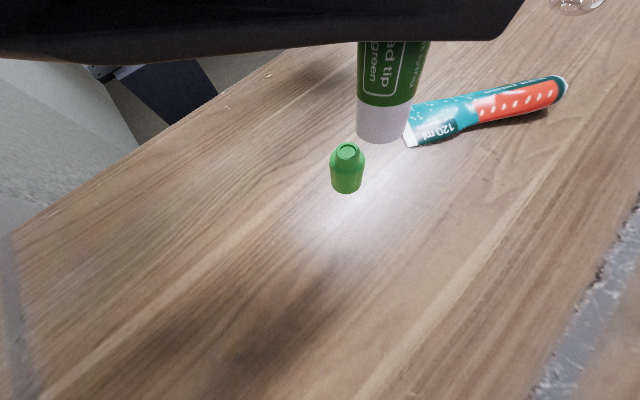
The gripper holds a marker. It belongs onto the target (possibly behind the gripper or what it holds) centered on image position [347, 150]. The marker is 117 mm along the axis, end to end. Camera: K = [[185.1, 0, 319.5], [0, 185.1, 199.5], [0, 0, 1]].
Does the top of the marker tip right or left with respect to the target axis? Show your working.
Lower end at [379, 128]
20 mm back along its center line: [388, 67]
If it were straight, that would be at [393, 73]
The difference has a component of 5.0 px left
At about 3.86 px/mm, that's 5.0 / 3.86 = 1.3 mm
Its top leans asin(1.3 / 20) = 4° that way, so its lower end points right
Answer: left

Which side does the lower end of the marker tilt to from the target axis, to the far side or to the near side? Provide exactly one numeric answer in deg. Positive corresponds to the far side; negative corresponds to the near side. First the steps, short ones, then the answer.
Lower end at [379, 128]
20 mm back along its center line: [388, 67]
If it were straight, that would be at [393, 73]
The difference has a component of 7.1 px to the far side
At about 2.48 px/mm, that's 7.1 / 2.48 = 2.9 mm
Its top leans asin(2.9 / 20) = 8° that way, so its lower end points to the near side
Answer: -8

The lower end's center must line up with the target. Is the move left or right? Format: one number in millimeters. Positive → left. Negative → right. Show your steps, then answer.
Lower end at [379, 128], target at [347, 150]
Gap along the axis ≈ 12.5 mm
Pushed straight on, it lands at [373, 150]
Its miss has a component of 25.5 px right
Scale that way ≈ 2.36 px/mm
Offset = 25.5 / 2.36 = 10.8 mm
Answer: 10.8
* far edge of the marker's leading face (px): [380, 114]
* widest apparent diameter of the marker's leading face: 49 px
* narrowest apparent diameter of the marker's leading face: 31 px
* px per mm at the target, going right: 2.3
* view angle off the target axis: 37°
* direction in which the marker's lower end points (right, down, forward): [0.14, 0.52, 0.85]
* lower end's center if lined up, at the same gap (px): [348, 129]
